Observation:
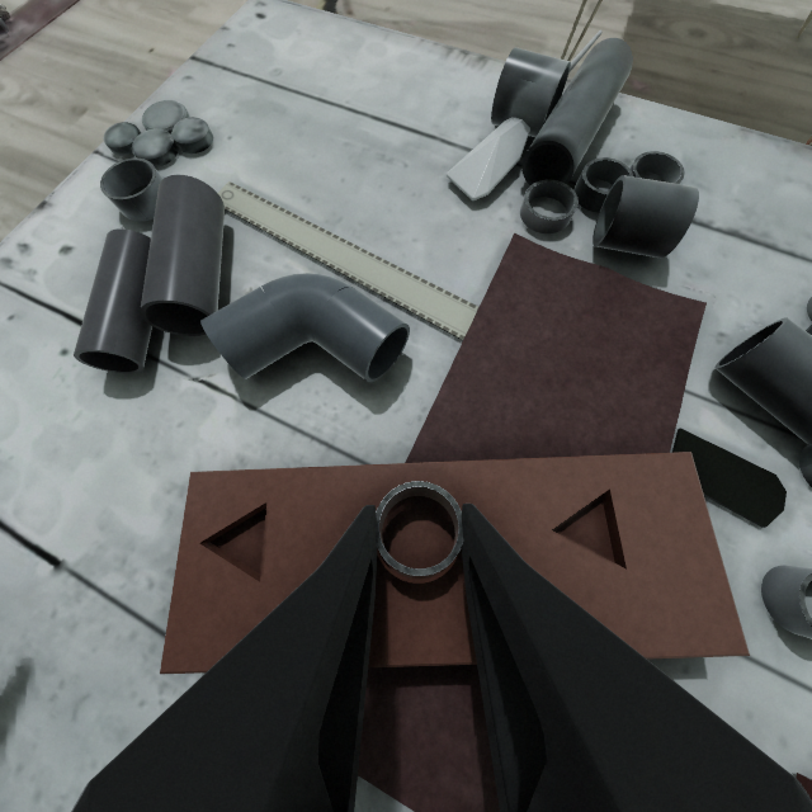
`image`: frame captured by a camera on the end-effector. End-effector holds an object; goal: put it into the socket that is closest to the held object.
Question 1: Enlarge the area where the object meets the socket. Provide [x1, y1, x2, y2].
[330, 440, 520, 630]
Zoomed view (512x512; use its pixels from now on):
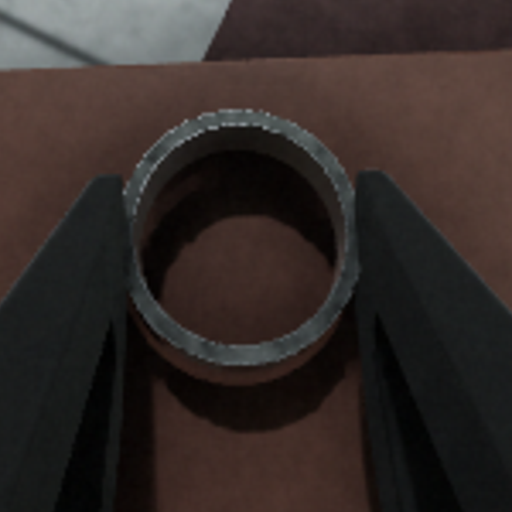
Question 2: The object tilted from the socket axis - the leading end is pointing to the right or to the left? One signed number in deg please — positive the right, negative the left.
-0.3
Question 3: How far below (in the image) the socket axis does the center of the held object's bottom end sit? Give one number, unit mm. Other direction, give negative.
-1
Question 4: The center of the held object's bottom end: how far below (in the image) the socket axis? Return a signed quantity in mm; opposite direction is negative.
-1
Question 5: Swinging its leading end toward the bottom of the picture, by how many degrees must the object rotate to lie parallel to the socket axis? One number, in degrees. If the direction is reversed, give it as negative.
-11.1
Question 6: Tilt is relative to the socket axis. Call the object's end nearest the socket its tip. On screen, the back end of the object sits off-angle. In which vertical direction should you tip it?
Down
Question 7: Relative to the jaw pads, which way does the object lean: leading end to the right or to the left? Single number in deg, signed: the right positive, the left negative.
0.4
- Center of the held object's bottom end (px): (238, 247)
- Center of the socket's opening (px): (236, 255)
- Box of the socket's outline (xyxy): [119, 135, 353, 384]
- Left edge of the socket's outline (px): (118, 255)
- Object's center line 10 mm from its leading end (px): (239, 231)
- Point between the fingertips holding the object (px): (239, 214)
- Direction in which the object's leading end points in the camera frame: [0.02, 0.49, 0.87]
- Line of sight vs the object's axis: 9.9°
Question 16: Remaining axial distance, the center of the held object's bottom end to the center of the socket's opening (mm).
Hard to tell when looking along the axis: roughly 0 to 6 mm. A side view would settle it.
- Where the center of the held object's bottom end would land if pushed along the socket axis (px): (238, 246)
